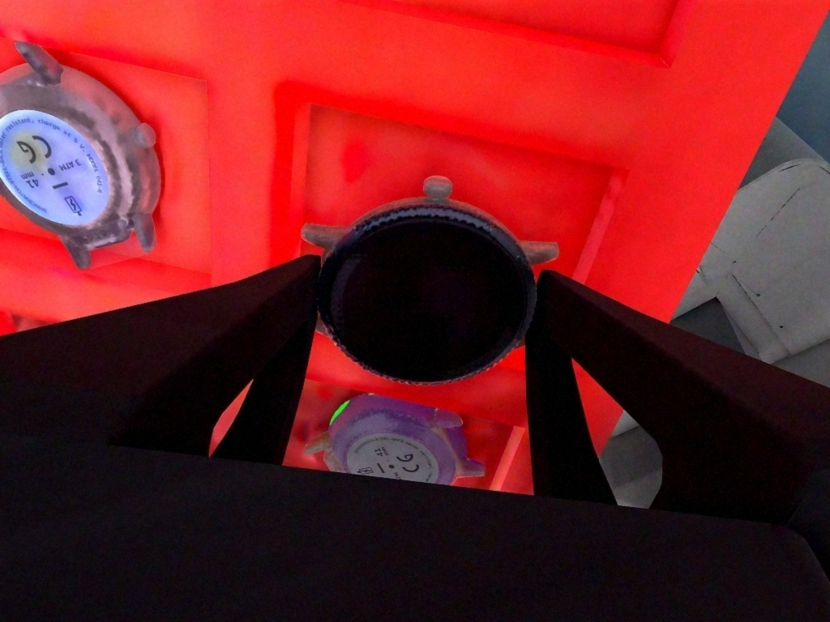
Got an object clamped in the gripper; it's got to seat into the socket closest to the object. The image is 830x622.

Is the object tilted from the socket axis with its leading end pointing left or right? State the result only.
Left

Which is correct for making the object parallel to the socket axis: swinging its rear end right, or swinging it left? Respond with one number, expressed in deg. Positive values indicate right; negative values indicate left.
-7

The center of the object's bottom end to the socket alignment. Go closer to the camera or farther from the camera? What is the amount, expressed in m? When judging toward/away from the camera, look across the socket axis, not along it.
0.0002 m farther
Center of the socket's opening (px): [435, 252]
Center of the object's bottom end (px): [426, 278]
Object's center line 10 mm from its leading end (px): [426, 306]
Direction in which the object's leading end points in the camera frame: [0.01, -0.58, 0.81]
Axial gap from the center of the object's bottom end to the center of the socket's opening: 0.0119 m
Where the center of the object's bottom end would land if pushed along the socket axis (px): [433, 250]
